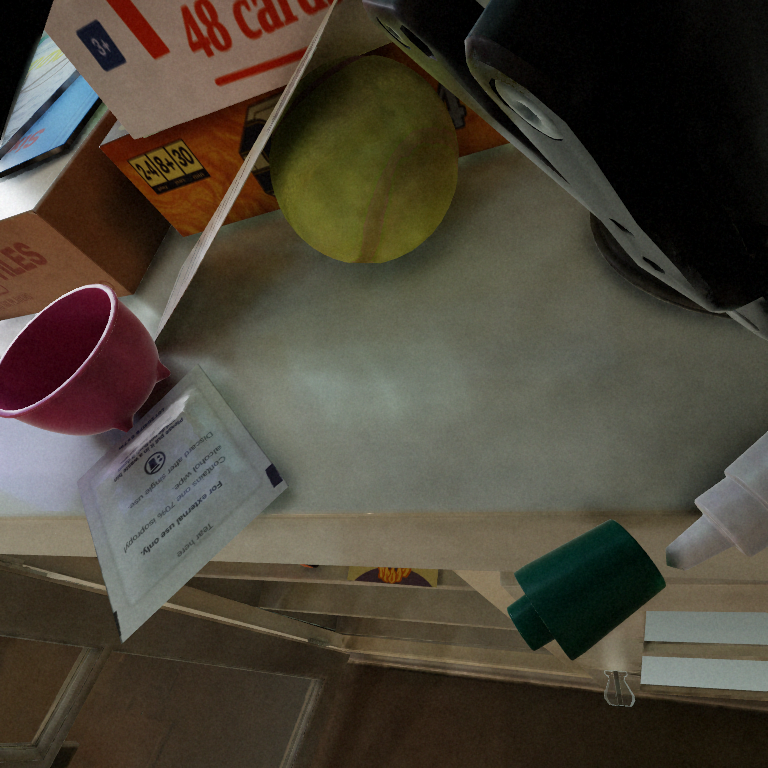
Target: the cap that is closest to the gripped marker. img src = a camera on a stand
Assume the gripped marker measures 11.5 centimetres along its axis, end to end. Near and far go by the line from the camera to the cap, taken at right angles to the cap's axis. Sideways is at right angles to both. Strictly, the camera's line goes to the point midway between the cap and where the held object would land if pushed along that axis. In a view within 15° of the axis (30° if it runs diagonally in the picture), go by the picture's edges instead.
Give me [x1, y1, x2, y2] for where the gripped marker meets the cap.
[538, 440, 768, 670]
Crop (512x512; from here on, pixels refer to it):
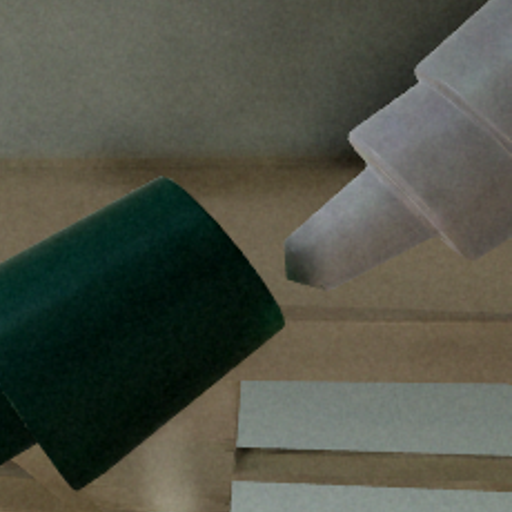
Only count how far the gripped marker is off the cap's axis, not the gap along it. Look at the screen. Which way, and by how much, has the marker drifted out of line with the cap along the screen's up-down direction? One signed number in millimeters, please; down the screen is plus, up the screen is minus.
+4.7 mm
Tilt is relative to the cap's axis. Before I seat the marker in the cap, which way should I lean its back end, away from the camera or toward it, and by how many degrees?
Away from the camera, by 13 degrees.
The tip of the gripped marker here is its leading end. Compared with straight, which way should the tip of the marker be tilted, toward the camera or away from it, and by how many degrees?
Toward the camera, 13°
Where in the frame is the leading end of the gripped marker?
[286, 279]
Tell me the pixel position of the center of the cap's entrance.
[221, 248]
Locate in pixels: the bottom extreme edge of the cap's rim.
[277, 316]
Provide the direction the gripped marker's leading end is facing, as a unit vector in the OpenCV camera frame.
[-0.72, 0.66, 0.22]
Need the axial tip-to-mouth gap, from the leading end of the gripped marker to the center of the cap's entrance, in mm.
2.9 mm
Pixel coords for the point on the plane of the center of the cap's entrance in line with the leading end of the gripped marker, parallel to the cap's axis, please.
[258, 297]
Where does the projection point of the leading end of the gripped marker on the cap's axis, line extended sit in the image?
[248, 230]
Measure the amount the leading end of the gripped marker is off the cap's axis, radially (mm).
4.9 mm
